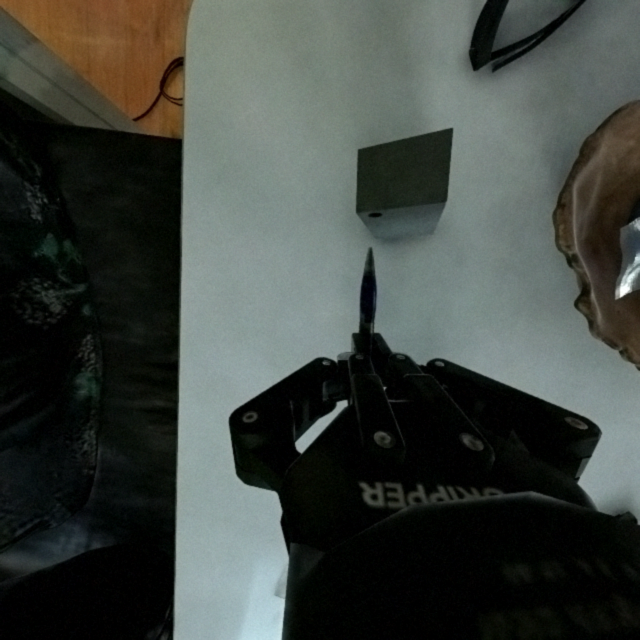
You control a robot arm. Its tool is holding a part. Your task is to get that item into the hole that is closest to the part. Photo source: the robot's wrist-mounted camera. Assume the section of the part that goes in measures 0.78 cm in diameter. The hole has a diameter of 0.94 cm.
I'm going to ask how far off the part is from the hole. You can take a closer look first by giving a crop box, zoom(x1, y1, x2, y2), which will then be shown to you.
zoom(310, 170, 430, 290)
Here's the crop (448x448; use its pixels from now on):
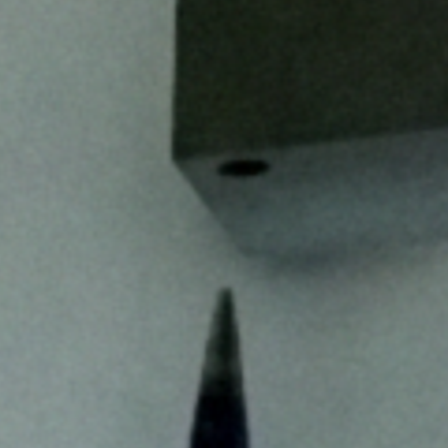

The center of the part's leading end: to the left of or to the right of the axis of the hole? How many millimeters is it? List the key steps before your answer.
Leading end at (225, 289), hole at (242, 168)
Gap along the axis ≈ 20.0 mm
Pushed straight in, it lands at (229, 172)
Its miss has a component of 13.1 px left
Scale that way ≈ 5.82 px/mm
Offset = 13.1 / 5.82 = 2.3 mm
Answer: Left, 2.3 mm

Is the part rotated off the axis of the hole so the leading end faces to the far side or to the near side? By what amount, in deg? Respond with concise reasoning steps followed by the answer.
If it were straight, the part would be seen about 80° from end-on
It's seen about 81° from end-on
Its tail end leans 81 - 80 = 1° to the far side, so its leading end points to the near side
Answer: Near side, 1°

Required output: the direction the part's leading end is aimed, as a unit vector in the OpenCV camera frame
[0.01, -0.99, -0.16]
